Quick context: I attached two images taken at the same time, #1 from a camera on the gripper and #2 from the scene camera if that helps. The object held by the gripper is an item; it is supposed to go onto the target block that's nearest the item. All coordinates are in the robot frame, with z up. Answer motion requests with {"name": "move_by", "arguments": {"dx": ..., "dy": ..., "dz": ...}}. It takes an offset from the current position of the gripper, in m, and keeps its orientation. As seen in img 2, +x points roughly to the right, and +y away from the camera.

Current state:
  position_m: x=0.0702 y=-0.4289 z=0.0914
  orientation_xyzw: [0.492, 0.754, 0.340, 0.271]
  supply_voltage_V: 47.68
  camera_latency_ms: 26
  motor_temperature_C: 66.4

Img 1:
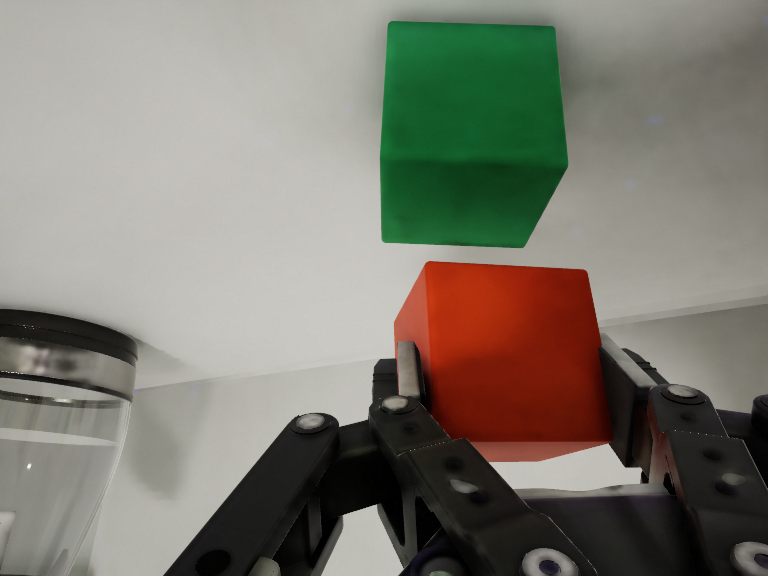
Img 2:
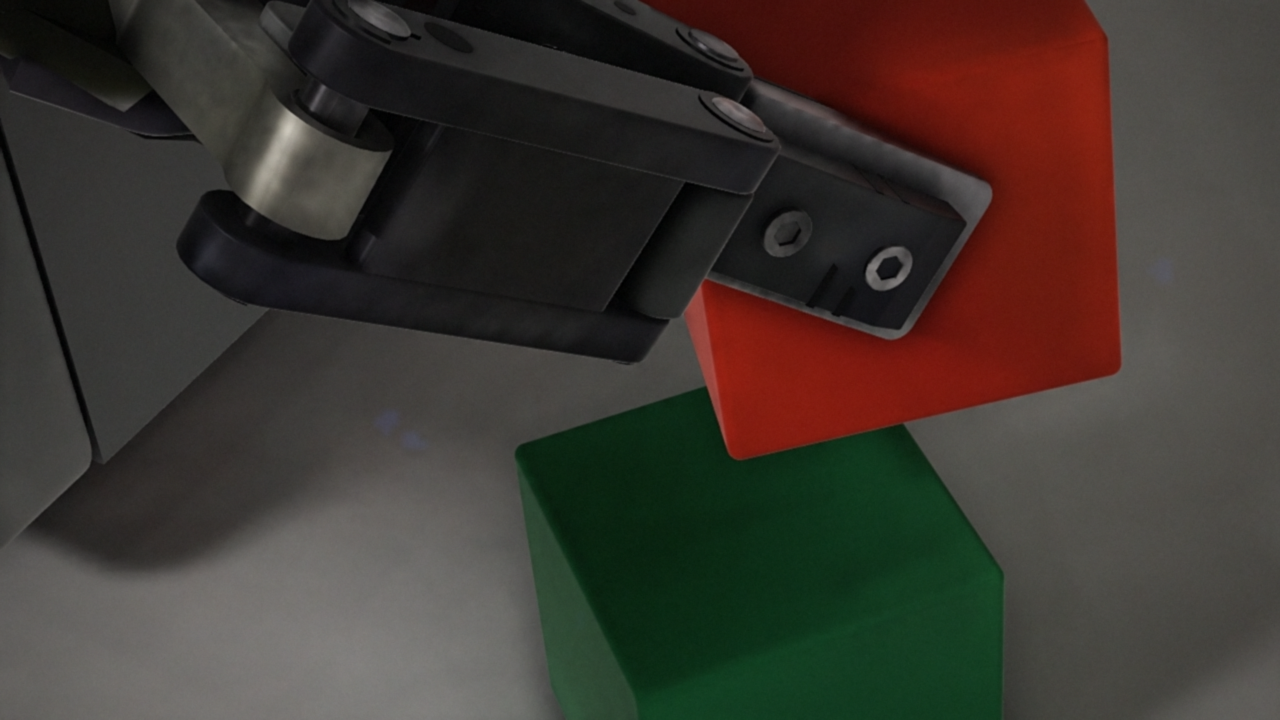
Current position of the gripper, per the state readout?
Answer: x=0.0702 y=-0.4289 z=0.0914
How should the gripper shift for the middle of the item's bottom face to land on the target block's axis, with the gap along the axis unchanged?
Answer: {"name": "move_by", "arguments": {"dx": -0.0185, "dy": -0.0160, "dz": 0.0000}}
